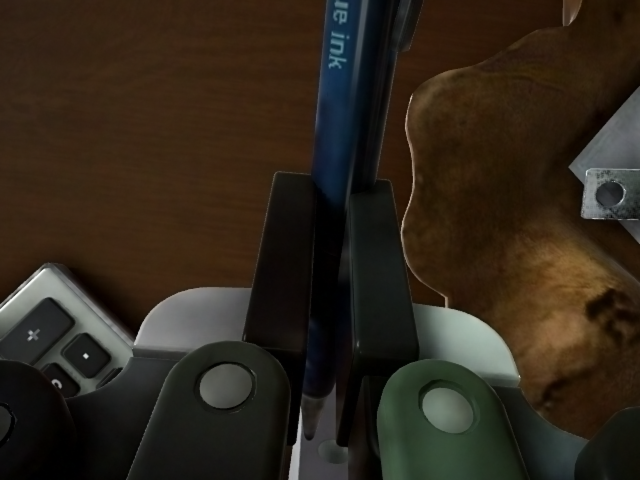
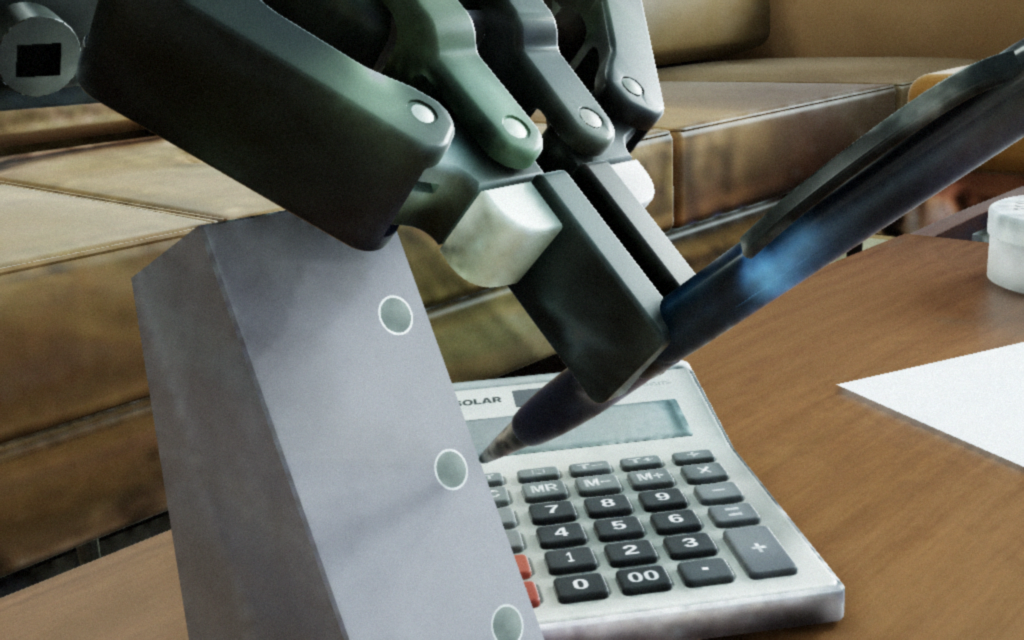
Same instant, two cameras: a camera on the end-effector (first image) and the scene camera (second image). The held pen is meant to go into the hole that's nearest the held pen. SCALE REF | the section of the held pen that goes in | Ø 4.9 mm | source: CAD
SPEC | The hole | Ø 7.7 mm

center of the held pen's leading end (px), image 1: [308, 438]
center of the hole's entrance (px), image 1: [334, 451]
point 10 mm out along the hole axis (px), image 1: [339, 415]
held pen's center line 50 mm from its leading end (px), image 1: [332, 256]
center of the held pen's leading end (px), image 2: [481, 460]
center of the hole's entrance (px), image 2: [451, 469]
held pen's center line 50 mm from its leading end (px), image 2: [628, 357]
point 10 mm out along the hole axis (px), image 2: [480, 461]
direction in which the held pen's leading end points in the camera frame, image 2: [-0.55, 0.46, 0.70]
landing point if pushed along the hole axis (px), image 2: [473, 462]
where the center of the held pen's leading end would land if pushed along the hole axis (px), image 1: [307, 447]
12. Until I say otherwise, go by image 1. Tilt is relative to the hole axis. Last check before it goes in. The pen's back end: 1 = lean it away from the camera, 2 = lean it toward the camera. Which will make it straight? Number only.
1
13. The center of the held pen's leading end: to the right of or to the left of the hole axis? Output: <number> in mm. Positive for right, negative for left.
-6.4
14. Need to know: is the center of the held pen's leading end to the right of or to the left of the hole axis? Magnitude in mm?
left, 6.4 mm
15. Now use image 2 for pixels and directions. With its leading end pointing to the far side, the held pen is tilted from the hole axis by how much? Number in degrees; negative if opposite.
1.0
